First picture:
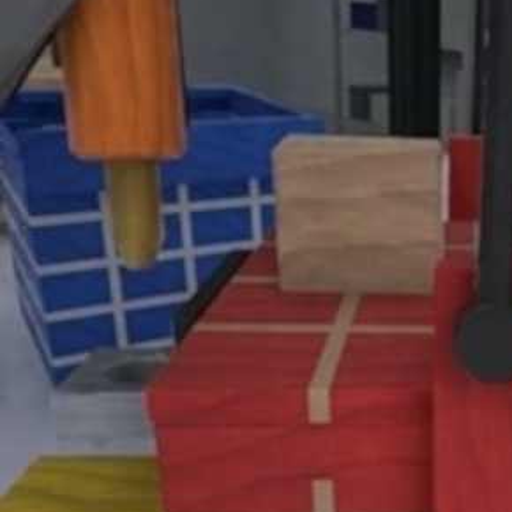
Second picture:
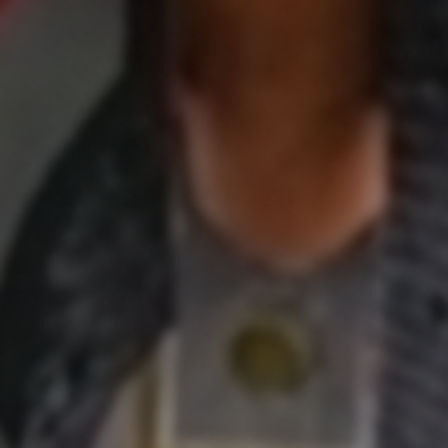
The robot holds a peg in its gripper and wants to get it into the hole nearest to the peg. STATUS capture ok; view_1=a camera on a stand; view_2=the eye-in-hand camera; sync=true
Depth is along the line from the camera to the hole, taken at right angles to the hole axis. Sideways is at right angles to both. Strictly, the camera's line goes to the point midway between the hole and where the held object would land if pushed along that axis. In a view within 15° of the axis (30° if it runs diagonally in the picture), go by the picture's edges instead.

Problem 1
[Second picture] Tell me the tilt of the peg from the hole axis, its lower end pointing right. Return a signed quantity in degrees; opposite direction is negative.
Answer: 8

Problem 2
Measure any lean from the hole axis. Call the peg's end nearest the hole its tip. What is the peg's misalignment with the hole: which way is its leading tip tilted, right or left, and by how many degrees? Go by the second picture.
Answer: Right, 8 degrees

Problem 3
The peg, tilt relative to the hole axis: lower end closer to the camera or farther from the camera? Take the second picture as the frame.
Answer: Farther

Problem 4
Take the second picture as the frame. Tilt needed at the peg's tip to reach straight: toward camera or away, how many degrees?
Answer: Toward, 5°

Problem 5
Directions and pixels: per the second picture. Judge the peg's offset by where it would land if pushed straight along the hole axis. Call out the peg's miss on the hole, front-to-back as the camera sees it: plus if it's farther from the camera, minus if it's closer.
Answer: +1.5 mm

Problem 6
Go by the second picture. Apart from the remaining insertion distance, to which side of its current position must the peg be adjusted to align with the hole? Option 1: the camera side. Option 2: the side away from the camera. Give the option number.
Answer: 1
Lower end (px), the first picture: (141, 267)
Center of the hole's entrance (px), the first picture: (140, 369)
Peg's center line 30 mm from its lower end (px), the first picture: (120, 42)
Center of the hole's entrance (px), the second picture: (269, 342)
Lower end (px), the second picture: (293, 251)
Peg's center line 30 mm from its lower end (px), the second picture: (287, 84)
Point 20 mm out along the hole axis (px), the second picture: (305, 248)
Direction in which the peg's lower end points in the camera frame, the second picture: [-0.02, 0.48, 0.88]
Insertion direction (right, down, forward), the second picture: [-0.18, 0.50, 0.85]
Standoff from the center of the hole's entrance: 15.4 mm
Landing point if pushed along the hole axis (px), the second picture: (267, 322)
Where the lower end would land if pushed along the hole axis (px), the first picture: (152, 368)
